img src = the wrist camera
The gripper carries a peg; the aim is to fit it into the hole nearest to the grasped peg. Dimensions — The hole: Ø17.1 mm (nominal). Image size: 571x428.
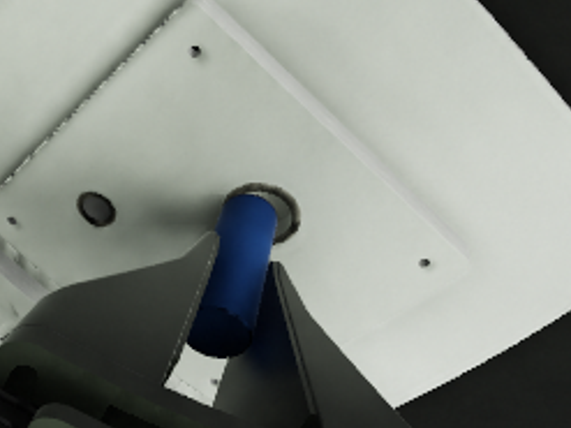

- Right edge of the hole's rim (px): [291, 223]
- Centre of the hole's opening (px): [261, 216]
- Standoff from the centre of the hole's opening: 1.7 mm
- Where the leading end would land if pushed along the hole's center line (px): [250, 213]
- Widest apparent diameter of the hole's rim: 62 px
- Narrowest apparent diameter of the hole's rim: 48 px
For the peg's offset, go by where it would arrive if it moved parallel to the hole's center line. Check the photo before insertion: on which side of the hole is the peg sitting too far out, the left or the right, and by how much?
The left, 3.2 mm
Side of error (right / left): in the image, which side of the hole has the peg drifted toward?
Left
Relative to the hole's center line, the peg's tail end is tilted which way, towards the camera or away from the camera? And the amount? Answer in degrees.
Towards, 5°
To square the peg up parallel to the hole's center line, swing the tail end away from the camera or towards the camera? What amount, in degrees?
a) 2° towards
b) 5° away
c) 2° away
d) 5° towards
b
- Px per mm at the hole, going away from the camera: 2.8
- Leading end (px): [249, 216]
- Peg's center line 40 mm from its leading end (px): [223, 308]
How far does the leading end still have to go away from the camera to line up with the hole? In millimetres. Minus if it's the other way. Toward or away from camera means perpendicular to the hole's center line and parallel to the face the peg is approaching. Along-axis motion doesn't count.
+0.3
